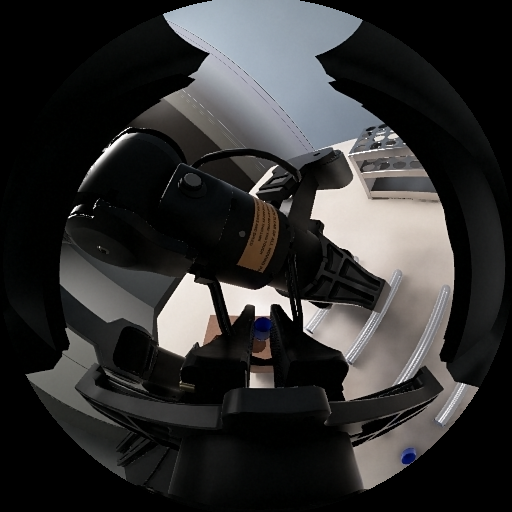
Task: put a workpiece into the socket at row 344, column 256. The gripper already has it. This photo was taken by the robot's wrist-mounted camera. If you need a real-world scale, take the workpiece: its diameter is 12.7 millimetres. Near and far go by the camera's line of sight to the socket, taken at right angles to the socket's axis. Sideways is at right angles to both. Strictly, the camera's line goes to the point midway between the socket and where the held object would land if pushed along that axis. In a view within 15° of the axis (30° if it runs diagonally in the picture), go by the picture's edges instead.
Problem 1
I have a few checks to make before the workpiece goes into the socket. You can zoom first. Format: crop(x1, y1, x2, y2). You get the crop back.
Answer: crop(200, 290, 300, 390)
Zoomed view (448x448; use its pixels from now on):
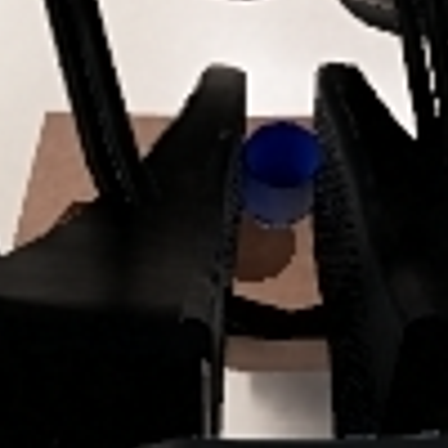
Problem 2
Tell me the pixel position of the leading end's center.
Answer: (277, 202)
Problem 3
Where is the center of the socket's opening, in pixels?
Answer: (254, 243)
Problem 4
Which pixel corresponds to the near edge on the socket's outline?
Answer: (275, 275)
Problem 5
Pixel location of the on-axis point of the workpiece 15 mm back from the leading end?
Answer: (282, 157)
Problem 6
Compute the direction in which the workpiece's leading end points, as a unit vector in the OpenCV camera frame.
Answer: [-0.02, 0.78, 0.62]
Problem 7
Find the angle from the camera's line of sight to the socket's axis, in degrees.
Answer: 21 degrees
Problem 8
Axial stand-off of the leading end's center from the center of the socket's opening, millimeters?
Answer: Unclear at this size: probably 26 to 45 mm. A closer look would settle it.
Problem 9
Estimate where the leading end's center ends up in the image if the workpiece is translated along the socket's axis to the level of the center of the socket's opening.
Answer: (314, 266)
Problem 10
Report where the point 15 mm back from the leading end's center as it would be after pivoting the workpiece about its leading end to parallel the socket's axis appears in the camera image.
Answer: (258, 168)
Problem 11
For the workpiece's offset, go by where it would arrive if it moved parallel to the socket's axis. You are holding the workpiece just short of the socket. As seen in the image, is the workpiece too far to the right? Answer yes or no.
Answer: Yes
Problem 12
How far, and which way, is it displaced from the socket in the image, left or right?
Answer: 7.8 mm right
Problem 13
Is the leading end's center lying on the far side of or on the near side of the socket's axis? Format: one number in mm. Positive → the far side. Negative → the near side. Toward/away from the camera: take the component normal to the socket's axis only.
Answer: -11.5
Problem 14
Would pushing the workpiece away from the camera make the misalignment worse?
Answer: No
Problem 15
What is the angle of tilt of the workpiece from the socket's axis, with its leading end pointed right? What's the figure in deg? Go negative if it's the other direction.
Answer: -15
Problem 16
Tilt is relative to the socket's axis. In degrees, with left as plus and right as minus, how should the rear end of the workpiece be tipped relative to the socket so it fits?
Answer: +15°
